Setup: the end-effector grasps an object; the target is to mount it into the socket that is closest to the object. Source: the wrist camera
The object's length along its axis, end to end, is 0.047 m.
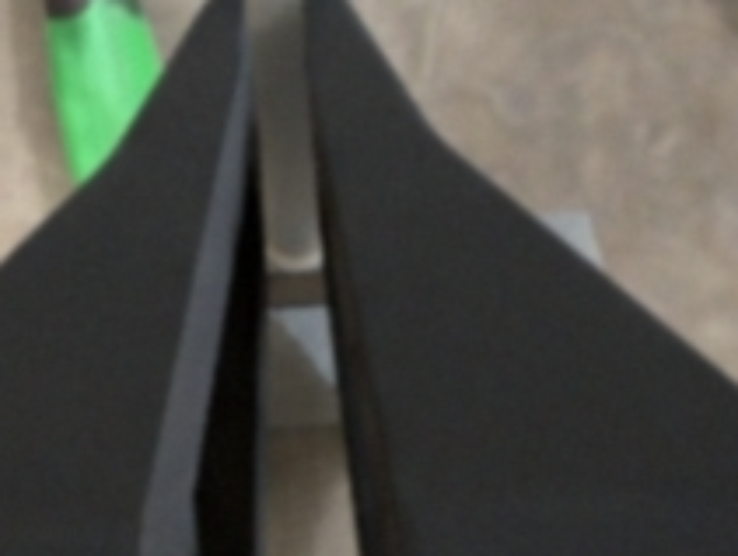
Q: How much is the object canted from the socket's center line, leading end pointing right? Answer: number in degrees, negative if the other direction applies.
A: -1
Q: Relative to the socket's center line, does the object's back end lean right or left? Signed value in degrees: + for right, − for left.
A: 1
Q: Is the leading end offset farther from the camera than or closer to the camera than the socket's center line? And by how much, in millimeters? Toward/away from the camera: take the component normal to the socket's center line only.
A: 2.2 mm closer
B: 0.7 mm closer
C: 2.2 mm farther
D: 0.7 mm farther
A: A
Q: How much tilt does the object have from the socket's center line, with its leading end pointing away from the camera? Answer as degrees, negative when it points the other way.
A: 1
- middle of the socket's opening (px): x=303, y=289
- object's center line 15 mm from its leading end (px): x=286, y=140
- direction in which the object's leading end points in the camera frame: [0.09, 0.81, 0.58]
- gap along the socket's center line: 4.1 mm
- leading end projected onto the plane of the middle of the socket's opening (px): x=303, y=304
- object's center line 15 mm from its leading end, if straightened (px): x=283, y=139
